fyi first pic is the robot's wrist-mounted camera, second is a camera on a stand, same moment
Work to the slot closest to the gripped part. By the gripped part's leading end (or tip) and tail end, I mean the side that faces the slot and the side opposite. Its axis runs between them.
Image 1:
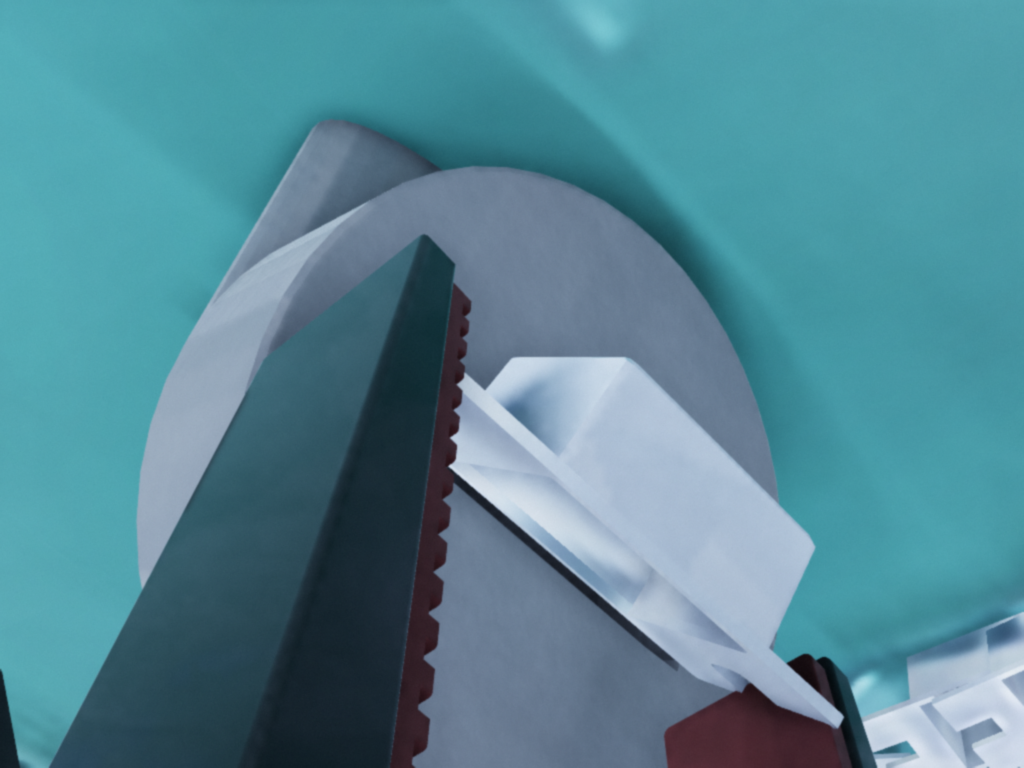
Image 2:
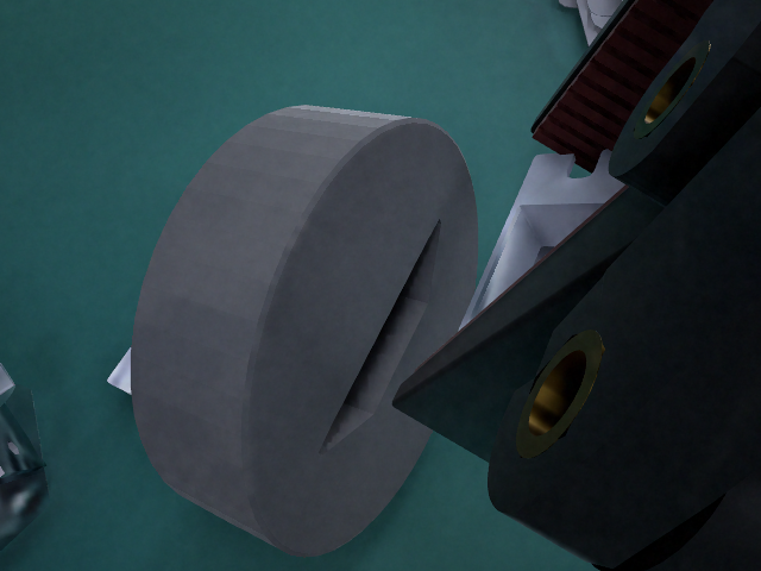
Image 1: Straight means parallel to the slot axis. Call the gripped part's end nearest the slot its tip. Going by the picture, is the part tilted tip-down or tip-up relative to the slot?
tip-up
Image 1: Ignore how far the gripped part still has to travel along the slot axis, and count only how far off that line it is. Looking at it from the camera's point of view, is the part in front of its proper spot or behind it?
front
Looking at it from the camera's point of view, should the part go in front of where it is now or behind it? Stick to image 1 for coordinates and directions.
behind
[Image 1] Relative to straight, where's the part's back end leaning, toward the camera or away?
It's leaning toward the camera.
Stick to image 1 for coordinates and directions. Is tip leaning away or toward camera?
away
